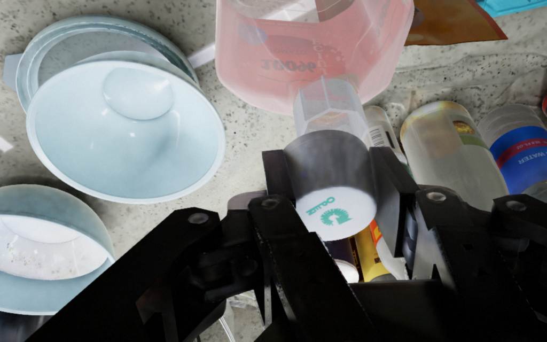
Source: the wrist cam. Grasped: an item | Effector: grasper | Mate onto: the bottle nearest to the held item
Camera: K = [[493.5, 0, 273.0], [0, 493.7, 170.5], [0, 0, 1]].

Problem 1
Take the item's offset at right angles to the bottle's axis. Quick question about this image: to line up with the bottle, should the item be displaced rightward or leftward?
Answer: It should be displaced rightward.
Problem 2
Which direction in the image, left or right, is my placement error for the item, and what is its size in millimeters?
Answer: Left, 5.9 mm
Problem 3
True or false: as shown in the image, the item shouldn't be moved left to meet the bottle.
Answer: True
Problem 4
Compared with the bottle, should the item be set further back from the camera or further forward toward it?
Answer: Further back
